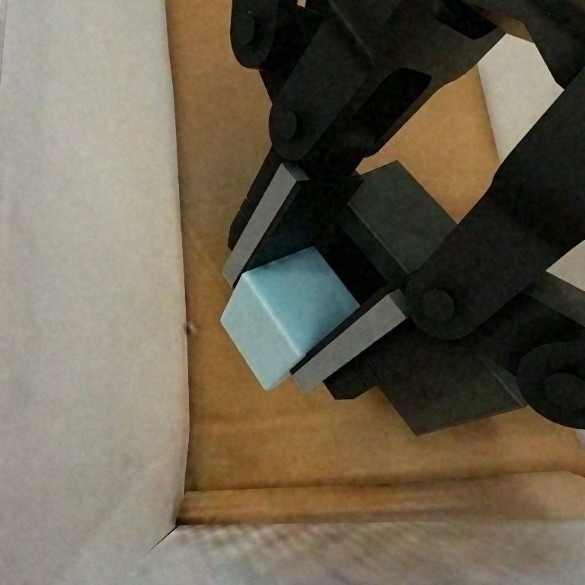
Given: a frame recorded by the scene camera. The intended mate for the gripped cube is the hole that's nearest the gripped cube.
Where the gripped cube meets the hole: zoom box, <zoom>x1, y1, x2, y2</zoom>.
<zoom>170, 140, 430, 400</zoom>
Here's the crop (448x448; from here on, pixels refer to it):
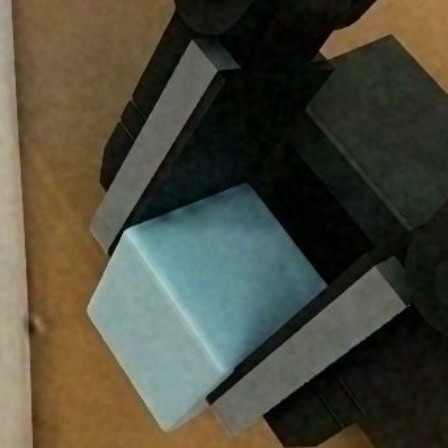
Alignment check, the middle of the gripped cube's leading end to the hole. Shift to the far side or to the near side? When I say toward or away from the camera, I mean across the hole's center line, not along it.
near side
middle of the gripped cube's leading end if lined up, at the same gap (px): (273, 269)
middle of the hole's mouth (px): (305, 249)
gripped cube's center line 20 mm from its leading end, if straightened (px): (164, 337)
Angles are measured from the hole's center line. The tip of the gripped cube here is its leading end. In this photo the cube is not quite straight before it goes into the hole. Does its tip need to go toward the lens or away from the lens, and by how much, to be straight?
Toward the lens, 7°
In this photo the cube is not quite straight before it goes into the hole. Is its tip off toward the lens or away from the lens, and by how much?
Away from the lens, 7°
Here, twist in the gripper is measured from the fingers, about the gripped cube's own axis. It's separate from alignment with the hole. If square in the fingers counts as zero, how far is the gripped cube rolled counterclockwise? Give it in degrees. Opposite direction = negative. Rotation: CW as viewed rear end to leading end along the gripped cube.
0
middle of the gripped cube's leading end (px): (261, 278)
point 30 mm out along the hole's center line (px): (159, 338)
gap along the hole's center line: 7.4 mm
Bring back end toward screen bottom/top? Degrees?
Toward screen bottom, 3°
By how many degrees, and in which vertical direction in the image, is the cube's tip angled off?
3° down
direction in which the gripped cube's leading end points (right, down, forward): [0.74, -0.34, 0.58]
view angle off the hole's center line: 53°
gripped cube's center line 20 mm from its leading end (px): (166, 327)
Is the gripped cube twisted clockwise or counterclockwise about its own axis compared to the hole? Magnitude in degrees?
0°
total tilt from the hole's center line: 7°
